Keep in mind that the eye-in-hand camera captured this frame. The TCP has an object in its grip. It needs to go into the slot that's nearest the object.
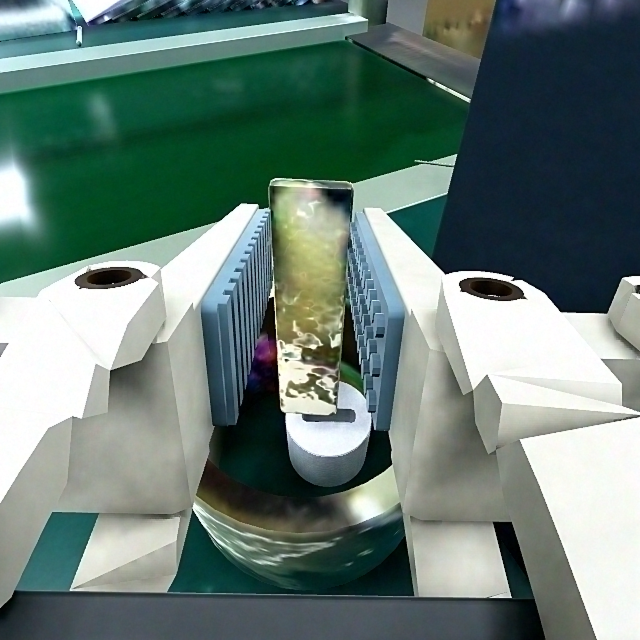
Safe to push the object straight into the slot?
No. Tilt the object's top 8° closer to the camera, pivoting on its bottom. Shift the object 7.2 mm right and 5.5 mm farther from the camera. Then push it straight in.
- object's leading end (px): [308, 410]
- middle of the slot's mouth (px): [328, 415]
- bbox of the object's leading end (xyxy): [280, 403, 336, 417]
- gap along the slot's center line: 12.7 mm
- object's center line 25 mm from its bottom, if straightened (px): [307, 367]
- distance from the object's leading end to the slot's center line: 9.1 mm
